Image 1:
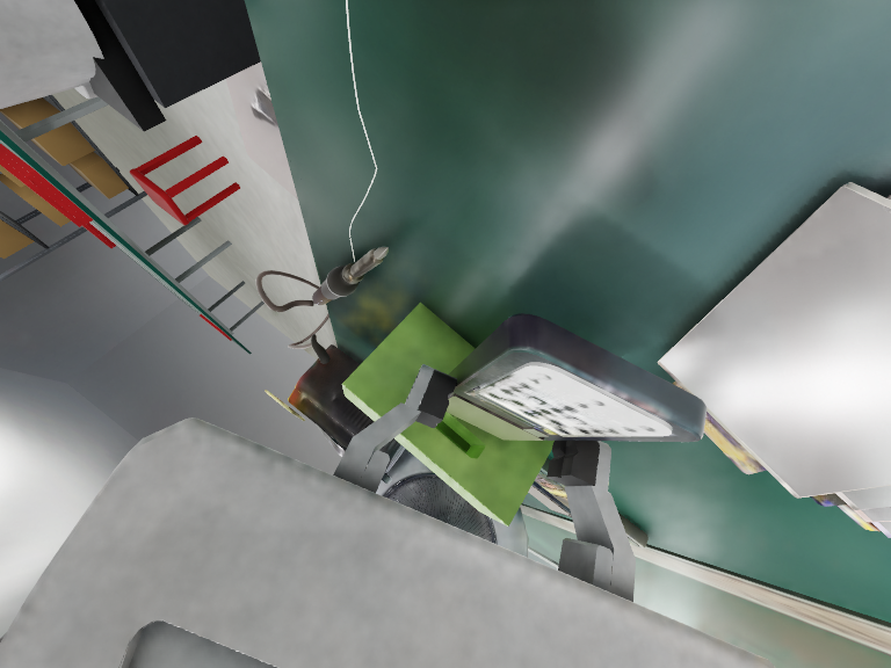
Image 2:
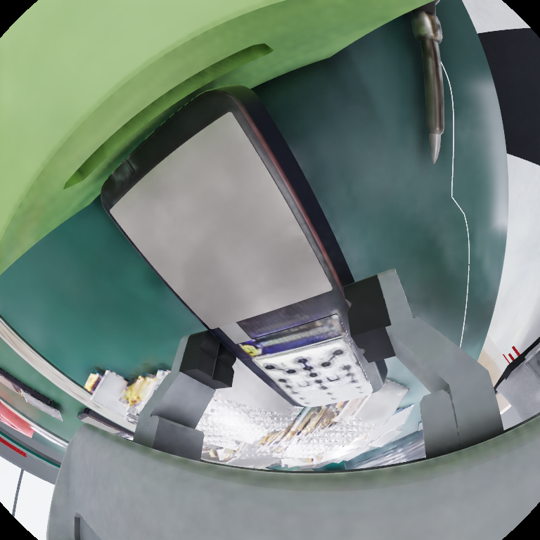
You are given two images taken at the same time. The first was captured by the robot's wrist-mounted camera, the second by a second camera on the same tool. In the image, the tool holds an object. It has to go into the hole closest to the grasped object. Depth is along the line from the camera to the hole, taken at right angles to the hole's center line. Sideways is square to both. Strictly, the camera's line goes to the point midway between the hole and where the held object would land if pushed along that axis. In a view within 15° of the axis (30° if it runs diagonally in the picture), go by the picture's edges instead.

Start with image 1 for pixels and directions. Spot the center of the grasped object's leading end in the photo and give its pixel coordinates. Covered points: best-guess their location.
(467, 414)
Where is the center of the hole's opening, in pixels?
(446, 423)
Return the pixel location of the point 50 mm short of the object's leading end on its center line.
(496, 407)
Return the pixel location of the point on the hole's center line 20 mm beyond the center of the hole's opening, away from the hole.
(455, 421)
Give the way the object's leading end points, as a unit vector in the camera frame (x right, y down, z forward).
[-0.18, 0.30, 0.94]
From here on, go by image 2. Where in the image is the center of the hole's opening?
(156, 108)
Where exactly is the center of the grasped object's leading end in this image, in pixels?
(153, 135)
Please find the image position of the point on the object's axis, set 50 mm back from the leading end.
(257, 283)
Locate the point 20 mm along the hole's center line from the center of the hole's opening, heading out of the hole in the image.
(207, 188)
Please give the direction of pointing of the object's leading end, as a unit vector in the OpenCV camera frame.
[-0.50, -0.73, -0.47]
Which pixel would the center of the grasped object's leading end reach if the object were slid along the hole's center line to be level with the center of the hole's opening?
(148, 128)
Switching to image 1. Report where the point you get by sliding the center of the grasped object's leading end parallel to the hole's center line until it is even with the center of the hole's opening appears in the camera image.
(466, 415)
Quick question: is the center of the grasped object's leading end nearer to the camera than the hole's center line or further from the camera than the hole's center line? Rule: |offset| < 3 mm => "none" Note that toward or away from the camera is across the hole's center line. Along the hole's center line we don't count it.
further
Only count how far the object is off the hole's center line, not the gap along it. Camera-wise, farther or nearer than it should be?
Farther
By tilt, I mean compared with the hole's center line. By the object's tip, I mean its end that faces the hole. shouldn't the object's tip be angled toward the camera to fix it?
yes
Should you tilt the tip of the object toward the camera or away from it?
toward
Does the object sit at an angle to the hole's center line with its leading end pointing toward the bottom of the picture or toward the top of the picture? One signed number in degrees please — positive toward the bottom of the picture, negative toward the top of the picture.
-0.4
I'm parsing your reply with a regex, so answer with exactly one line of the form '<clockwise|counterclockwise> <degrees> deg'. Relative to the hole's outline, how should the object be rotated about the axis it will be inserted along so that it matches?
clockwise 13.7 deg
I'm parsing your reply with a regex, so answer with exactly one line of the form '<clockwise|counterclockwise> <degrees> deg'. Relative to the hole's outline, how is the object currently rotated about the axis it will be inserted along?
counterclockwise 13.7 deg
